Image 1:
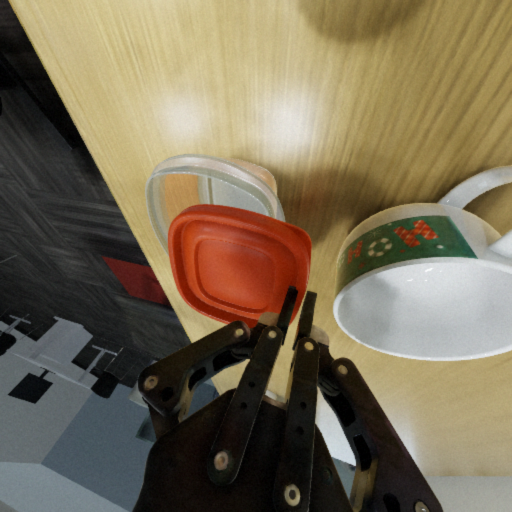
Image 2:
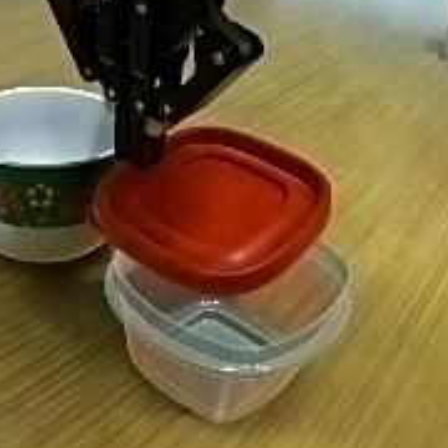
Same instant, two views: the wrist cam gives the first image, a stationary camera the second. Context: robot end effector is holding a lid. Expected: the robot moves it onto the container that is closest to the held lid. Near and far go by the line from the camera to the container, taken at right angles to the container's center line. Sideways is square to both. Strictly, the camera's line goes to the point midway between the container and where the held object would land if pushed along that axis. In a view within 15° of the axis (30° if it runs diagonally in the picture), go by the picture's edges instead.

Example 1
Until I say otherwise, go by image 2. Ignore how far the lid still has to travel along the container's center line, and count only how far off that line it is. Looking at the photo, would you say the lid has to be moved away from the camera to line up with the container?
No
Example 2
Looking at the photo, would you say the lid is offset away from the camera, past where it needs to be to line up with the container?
Yes
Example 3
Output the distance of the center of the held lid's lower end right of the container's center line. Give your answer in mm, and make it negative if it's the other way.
-17.7
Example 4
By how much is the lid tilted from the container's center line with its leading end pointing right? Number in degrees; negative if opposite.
4
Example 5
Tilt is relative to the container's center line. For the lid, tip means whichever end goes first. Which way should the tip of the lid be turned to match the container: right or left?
Left
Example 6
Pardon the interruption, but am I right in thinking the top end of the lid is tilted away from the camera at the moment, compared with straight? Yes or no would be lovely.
No
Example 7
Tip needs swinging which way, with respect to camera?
Toward the camera.
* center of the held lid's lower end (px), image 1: x=239, y=271
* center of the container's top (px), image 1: x=208, y=239
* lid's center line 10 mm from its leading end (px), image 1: x=234, y=279
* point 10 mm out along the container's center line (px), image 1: x=203, y=247
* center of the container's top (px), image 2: x=235, y=264
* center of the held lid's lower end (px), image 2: x=210, y=208
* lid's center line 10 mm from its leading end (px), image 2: x=210, y=194
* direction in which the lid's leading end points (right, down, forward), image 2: [0.07, 0.84, 0.55]
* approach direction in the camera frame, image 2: [-0.04, 0.90, 0.44]
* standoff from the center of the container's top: 12.0 mm
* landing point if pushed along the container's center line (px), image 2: x=207, y=227
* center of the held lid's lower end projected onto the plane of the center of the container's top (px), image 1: x=243, y=262
